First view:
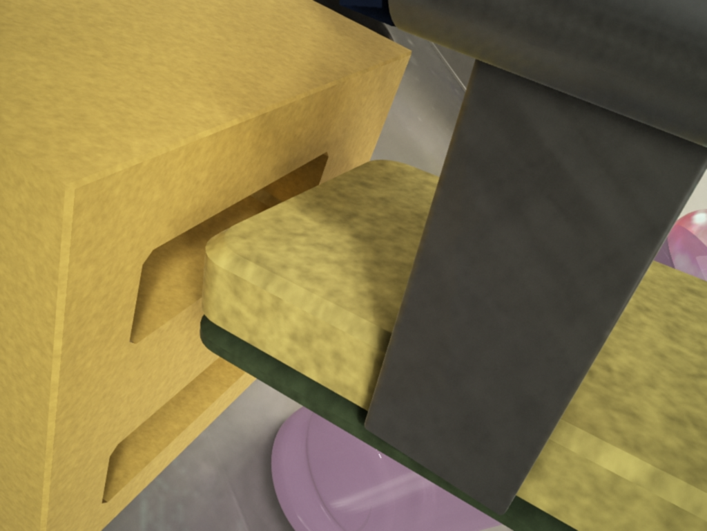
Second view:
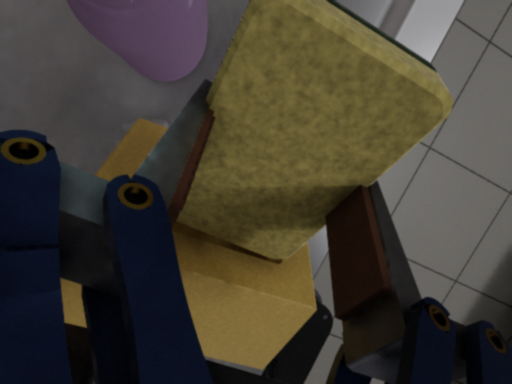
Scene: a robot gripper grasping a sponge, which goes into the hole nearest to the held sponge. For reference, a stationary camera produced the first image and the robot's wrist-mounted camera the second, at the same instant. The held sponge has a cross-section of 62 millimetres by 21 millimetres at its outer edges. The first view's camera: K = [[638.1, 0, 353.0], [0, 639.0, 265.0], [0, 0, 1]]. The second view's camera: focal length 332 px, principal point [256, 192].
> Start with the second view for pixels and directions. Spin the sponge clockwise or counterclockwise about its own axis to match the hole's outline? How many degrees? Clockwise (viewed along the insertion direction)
counterclockwise, 1°

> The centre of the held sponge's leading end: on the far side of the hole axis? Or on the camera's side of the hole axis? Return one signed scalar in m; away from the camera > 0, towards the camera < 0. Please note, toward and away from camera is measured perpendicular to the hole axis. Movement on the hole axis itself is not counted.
-0.0065

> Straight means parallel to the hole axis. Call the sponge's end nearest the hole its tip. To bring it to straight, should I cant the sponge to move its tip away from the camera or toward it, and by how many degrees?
Tip toward the camera, 9°
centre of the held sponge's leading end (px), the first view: [294, 232]
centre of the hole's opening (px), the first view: [243, 235]
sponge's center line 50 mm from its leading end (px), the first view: [528, 342]
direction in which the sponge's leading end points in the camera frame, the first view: [-0.84, -0.40, 0.37]
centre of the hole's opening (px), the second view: [223, 229]
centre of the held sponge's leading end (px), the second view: [226, 223]
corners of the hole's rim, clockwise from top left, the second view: [165, 195], [281, 233], [282, 265], [153, 225]
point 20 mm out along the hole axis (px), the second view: [237, 200]
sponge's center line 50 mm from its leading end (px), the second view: [281, 149]
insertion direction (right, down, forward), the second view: [-0.39, 0.74, 0.55]
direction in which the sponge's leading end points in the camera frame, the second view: [-0.45, 0.59, 0.67]
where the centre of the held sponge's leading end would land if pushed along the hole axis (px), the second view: [218, 238]
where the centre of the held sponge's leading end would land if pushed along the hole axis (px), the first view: [254, 208]
